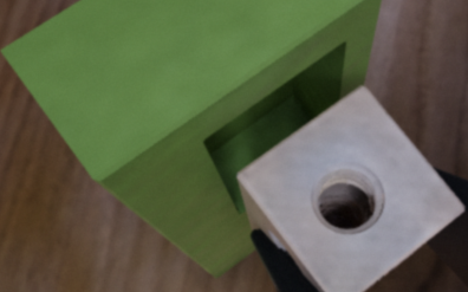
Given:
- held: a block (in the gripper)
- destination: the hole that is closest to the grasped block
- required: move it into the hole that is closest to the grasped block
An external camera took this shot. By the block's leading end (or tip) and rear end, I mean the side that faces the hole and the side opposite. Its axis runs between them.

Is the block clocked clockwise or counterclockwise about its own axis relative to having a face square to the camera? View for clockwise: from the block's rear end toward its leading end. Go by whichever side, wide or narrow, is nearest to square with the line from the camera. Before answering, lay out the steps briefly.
Across its leading end, its midline runs from [245, 210] to [349, 134]
Square to the camera, that would run from [246, 212] to [349, 131]
So it's rolled about 10° clockwise
=> Clockwise
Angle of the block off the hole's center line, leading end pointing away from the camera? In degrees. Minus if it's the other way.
-1
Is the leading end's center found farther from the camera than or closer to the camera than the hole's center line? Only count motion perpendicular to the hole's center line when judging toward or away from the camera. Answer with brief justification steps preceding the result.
Leading end at [298, 171], hole at [283, 144]
Gap along the axis ≈ 5.7 mm
Pushed straight in, it lands at [282, 152]
Its miss has a component of 6.3 px farther from the camera
Scale that way ≈ 1.17 px/mm
Offset = 6.3 / 1.17 = 5.4 mm
=> Farther
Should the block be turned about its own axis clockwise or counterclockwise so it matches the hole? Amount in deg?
Counterclockwise, 2 degrees
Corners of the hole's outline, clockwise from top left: [202, 140], [346, 40], [333, 146], [239, 215]
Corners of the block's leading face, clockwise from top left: [234, 173], [363, 82], [339, 170], [252, 234]
